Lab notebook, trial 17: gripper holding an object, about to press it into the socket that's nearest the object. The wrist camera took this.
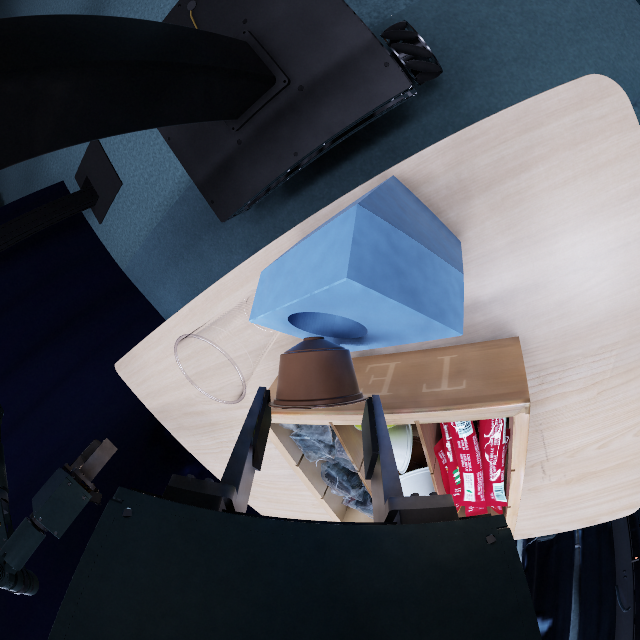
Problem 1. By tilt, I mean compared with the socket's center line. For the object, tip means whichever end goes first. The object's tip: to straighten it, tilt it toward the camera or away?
Away, by 9°.

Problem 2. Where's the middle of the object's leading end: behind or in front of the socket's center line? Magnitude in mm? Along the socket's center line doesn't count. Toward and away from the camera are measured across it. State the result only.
Behind, 1 mm

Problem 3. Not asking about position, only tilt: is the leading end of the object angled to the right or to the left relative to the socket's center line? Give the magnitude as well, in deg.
Left, 14°

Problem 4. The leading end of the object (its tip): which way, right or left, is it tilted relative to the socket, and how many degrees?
Left, 14°
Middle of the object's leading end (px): (313, 337)
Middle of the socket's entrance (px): (327, 326)
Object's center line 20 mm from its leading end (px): (316, 373)
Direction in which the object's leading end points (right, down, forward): [-0.08, -0.99, 0.14]
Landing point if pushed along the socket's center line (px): (315, 324)
